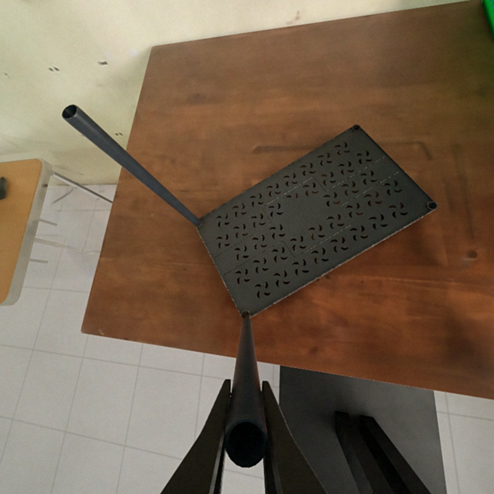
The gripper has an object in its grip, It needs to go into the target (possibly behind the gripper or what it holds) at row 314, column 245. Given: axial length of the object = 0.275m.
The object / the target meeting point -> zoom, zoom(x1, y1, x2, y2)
zoom(190, 280, 290, 380)
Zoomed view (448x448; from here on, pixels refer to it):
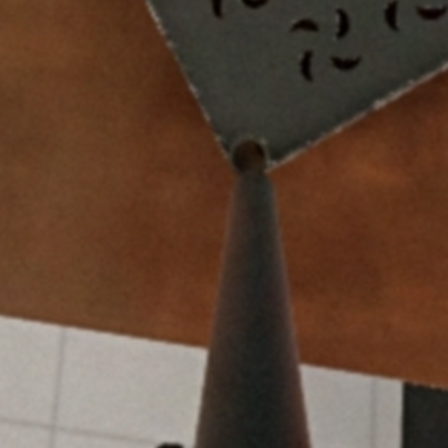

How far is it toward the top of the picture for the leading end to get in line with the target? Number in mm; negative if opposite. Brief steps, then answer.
Leading end at (252, 185), target at (248, 156)
Gap along the axis ≈ 3.4 mm
Pushed straight in, it lands at (254, 184)
Its miss has a component of 27.5 px toward the bottom of the picture
Scale that way ≈ 2.68 px/mm
Offset = 27.5 / 2.68 = 10.3 mm
Answer: +10.3

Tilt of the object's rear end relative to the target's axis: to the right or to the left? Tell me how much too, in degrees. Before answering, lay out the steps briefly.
Leading end at (252, 185)
50 mm back along its center line: (252, 209)
If it were straight, that would be at (228, 205)
The difference has a component of 24.2 px to the right
At about 2.95 px/mm, that's 24.2 / 2.95 = 8.2 mm
Its rear end leans asin(8.2 / 50) = 9° that way, so its leading end points to the left
Answer: 9 deg right

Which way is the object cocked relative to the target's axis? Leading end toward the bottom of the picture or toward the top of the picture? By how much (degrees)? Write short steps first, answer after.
Leading end at (252, 185)
50 mm back along its center line: (252, 209)
If it were straight, that would be at (228, 205)
The difference has a component of 3.9 px toward the bottom of the picture
At about 3.2 px/mm, that's 3.9 / 3.2 = 1.2 mm
Its rear end leans asin(1.2 / 50) = 1° that way, so its leading end points toward the top of the picture
Answer: 1 deg up
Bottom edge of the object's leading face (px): (252, 202)
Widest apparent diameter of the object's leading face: 34 px
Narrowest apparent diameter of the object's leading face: 32 px
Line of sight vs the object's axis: 9 deg
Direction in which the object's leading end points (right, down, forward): [0.00, 0.21, 0.98]
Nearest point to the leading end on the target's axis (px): (247, 157)
